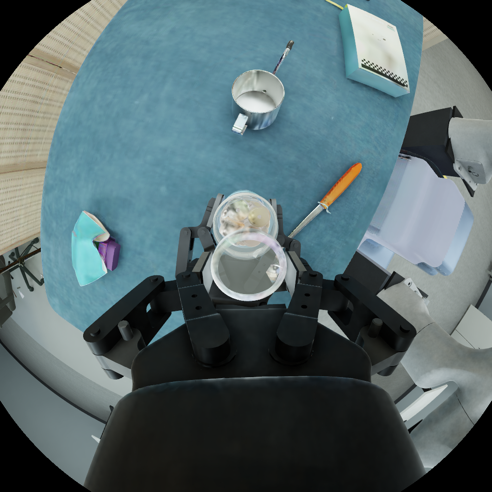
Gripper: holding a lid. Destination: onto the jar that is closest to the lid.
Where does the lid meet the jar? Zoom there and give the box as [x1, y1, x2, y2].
[140, 160, 350, 370]
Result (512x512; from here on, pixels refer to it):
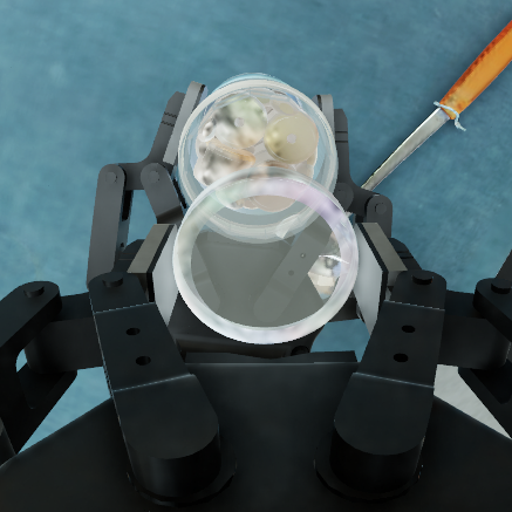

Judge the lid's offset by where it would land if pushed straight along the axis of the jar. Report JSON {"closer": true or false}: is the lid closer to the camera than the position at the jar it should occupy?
{"closer": false}

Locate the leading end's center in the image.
[265, 252]

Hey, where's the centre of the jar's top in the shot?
[260, 168]

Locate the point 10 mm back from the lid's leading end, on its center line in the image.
[266, 266]

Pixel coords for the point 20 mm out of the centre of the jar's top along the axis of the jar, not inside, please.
[262, 185]

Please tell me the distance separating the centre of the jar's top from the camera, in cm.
15.6 cm

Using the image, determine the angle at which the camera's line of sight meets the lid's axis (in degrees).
24

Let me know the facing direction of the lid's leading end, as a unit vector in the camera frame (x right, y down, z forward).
[-0.01, -0.32, 0.95]

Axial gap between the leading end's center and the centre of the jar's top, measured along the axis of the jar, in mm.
Can't tell exactly from nearly end-on: about 6 to 23 mm. A side view would help.

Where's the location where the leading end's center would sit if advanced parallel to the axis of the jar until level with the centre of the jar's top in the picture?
[264, 238]

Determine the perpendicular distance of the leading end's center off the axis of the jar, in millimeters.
24.3
